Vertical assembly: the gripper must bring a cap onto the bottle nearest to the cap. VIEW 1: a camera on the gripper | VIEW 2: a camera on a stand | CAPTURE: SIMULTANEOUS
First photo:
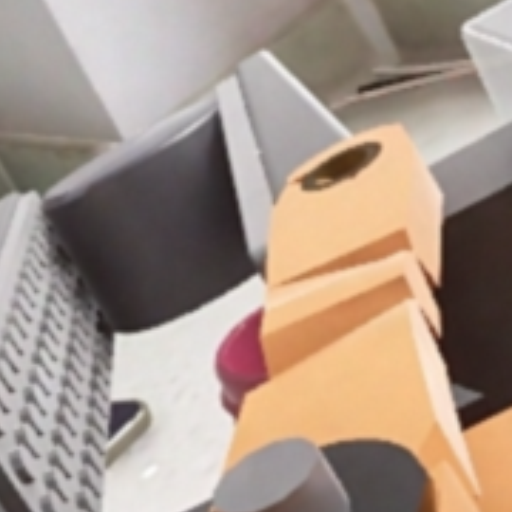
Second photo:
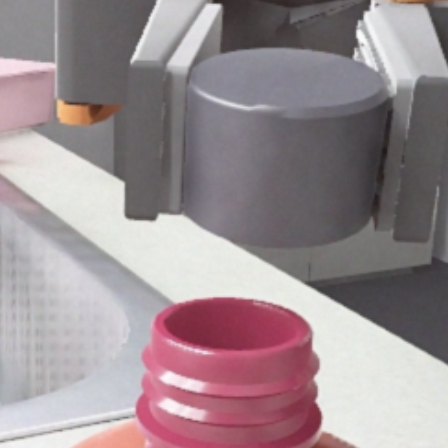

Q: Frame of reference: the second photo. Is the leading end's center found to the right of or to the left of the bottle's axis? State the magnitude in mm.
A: Right, 5.2 mm

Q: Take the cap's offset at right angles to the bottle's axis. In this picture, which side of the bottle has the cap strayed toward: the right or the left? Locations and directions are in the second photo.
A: It has strayed toward the right.

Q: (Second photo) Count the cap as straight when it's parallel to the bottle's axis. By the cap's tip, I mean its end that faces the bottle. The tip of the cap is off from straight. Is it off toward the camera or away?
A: away

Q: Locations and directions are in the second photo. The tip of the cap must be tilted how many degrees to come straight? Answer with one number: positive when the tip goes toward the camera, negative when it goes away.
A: +10°

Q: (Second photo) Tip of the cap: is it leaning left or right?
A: Left.

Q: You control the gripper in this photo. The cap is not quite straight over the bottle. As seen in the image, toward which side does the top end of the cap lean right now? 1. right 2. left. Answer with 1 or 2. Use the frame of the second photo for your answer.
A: 1

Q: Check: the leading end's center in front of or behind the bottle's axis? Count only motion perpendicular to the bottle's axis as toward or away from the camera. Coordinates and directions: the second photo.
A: Behind
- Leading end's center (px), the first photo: (204, 279)
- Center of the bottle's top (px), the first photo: (286, 330)
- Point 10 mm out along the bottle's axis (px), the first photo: (252, 268)
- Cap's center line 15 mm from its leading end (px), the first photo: (144, 173)
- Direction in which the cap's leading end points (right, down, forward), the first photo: [0.50, 0.86, 0.10]
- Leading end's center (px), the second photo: (274, 205)
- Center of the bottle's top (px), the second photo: (231, 323)
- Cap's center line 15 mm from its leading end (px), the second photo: (284, 101)
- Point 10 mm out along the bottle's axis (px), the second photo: (234, 253)
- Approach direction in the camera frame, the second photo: [0.01, 0.95, 0.32]
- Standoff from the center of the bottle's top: 14.8 mm
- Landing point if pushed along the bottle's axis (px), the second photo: (269, 306)
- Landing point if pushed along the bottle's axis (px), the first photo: (258, 374)
